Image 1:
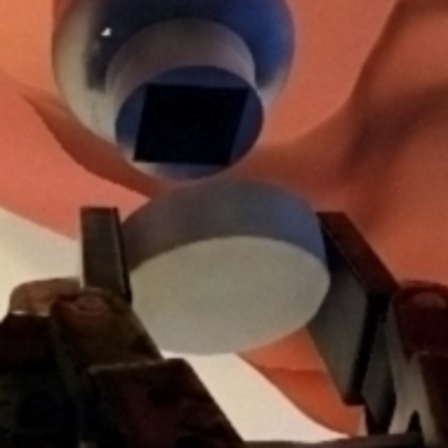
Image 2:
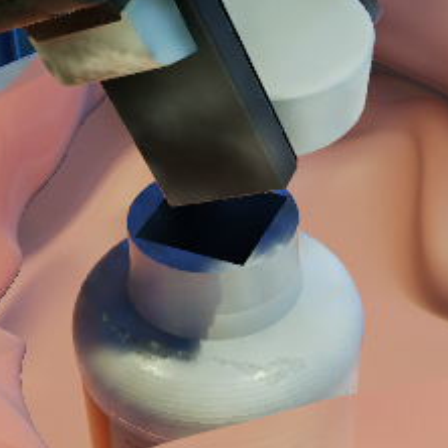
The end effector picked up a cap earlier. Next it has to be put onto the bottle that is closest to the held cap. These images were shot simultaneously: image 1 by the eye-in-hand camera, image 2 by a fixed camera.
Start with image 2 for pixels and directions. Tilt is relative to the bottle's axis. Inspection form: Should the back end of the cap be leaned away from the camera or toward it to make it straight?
The back end should be leaned 4° away from the camera.

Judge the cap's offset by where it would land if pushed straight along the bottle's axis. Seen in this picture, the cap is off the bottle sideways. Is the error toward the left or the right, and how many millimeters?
Toward the right, 6.5 mm

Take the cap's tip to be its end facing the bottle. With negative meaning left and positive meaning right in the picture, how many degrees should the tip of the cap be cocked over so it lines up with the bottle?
4°

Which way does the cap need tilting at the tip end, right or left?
Right
